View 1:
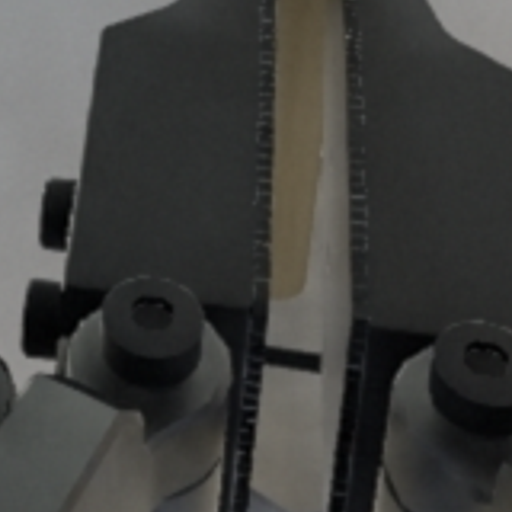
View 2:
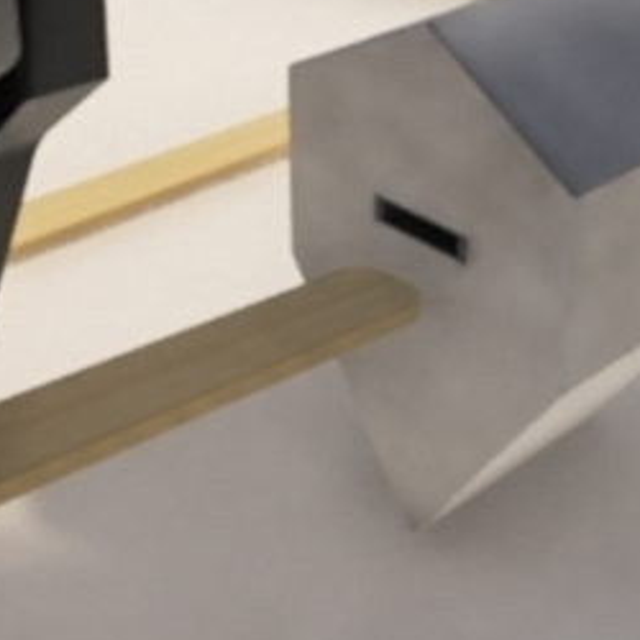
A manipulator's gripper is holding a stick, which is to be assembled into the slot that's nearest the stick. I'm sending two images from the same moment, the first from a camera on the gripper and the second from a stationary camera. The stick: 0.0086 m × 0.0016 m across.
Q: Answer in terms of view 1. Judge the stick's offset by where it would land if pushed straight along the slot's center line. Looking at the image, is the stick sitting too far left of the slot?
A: Yes
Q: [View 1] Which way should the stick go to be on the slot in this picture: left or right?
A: right
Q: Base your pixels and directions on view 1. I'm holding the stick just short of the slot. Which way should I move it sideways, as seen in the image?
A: Right.
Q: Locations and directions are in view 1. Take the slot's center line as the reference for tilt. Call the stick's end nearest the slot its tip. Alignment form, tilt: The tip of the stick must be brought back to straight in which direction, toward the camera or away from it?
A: The tip must be brought back 5.2° toward the camera.
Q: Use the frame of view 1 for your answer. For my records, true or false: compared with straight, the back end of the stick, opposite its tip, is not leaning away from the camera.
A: True
